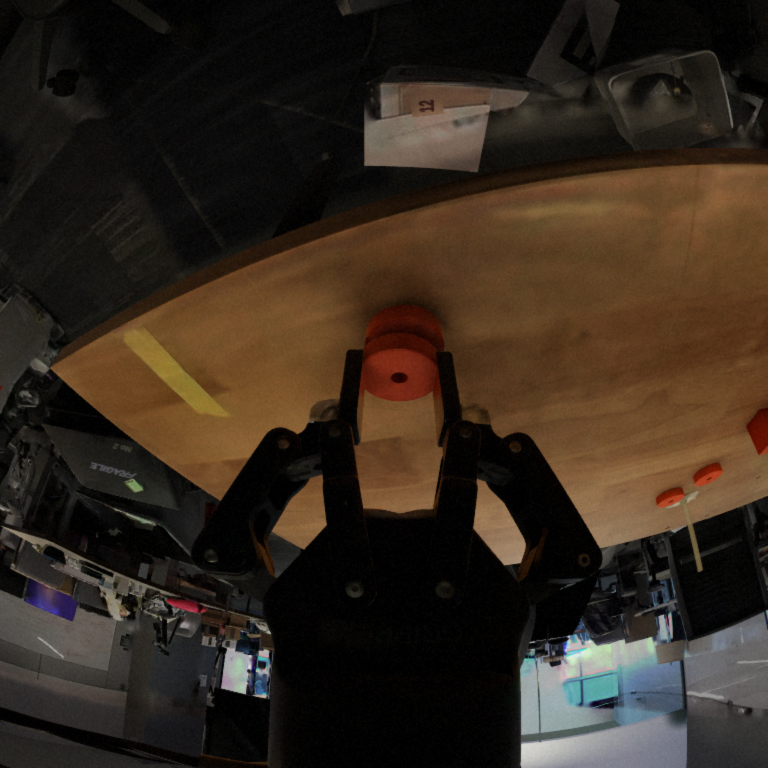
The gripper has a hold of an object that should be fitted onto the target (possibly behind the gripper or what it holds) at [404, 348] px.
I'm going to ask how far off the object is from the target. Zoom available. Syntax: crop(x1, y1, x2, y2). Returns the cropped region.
crop(290, 250, 470, 430)
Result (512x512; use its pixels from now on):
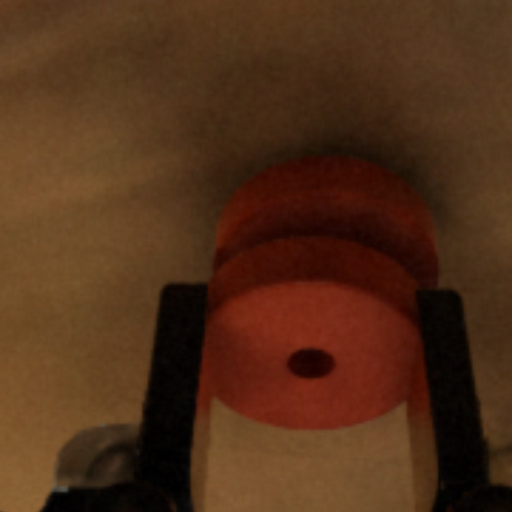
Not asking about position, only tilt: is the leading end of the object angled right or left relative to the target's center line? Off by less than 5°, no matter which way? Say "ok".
ok
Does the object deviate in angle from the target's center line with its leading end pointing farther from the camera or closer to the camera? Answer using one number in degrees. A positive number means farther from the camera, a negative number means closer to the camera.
-1
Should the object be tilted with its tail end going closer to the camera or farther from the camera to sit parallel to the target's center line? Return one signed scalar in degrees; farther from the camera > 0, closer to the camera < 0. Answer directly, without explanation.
-1
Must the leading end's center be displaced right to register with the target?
Yes
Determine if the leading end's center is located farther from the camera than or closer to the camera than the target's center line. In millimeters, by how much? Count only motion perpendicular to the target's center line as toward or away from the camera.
4 mm farther
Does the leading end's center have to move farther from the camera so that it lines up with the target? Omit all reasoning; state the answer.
No
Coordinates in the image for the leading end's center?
(311, 315)
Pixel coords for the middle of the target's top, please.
(326, 280)
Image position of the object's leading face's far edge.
(312, 385)
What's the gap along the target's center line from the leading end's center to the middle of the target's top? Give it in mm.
4 mm
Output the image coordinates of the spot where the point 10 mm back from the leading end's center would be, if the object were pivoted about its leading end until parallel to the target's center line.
(311, 361)
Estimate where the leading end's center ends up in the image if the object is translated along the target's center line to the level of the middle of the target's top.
(312, 295)
